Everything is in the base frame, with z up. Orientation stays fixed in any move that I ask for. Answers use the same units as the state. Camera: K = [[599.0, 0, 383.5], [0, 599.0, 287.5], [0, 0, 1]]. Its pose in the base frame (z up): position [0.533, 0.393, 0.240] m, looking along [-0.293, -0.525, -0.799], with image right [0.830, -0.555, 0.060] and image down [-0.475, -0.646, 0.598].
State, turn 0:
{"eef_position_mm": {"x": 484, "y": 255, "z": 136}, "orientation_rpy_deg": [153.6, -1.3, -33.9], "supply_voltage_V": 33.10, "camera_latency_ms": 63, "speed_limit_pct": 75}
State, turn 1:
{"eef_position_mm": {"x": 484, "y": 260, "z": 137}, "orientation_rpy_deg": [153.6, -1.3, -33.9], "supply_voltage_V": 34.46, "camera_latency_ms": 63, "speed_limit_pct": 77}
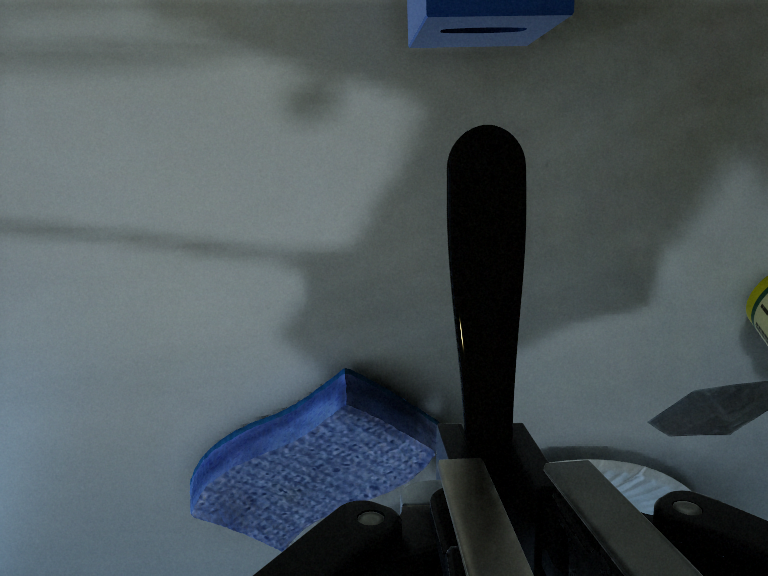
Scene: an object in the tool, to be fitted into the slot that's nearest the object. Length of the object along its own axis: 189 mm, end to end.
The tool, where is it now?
{"x": 484, "y": 260, "z": 137}

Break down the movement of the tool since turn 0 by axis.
{"x": 0, "y": 5, "z": 1}
